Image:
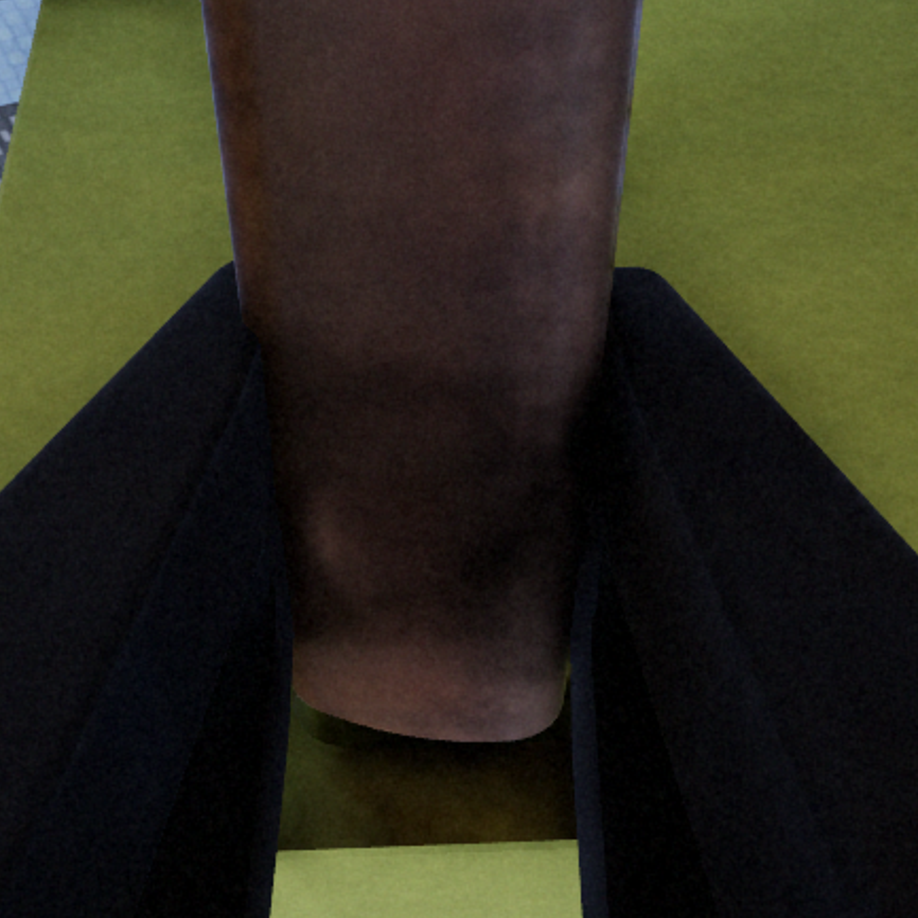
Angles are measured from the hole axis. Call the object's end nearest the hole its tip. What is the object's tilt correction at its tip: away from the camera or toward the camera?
The tip needs 5° away from the camera.

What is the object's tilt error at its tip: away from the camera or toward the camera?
The tip is off by 5° toward the camera.

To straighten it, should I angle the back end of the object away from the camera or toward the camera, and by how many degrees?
Toward the camera, 5 degrees

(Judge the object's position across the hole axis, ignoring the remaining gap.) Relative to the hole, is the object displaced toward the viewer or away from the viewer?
Toward the viewer

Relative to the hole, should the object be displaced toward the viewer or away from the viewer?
Away from the viewer

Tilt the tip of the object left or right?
Right

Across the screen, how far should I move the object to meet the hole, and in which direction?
2.8 mm to the right

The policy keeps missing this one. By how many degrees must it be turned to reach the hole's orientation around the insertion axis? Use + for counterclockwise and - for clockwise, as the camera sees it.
11°
